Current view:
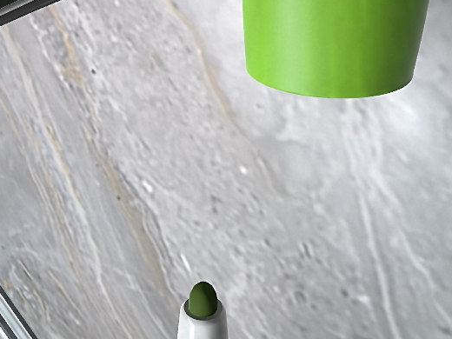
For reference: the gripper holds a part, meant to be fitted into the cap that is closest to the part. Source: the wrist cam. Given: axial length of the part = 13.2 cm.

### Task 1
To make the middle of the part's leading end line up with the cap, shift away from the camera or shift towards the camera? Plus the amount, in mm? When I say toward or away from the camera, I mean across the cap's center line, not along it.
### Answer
Towards, 5 mm
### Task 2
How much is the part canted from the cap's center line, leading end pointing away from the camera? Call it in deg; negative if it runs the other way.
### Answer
-2.3
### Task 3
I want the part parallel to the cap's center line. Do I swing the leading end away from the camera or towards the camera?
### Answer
Away
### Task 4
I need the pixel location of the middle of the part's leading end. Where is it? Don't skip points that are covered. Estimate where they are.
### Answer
[203, 283]
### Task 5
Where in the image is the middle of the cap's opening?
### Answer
[327, 69]
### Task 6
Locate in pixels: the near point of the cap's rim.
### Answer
[333, 95]
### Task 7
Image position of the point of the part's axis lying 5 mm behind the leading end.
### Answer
[202, 327]
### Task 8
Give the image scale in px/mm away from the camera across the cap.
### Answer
4.9
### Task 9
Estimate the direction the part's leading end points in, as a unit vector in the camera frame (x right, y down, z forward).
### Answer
[0.00, -0.90, -0.44]
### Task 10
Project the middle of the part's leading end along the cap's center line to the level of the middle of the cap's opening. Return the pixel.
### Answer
[202, 46]
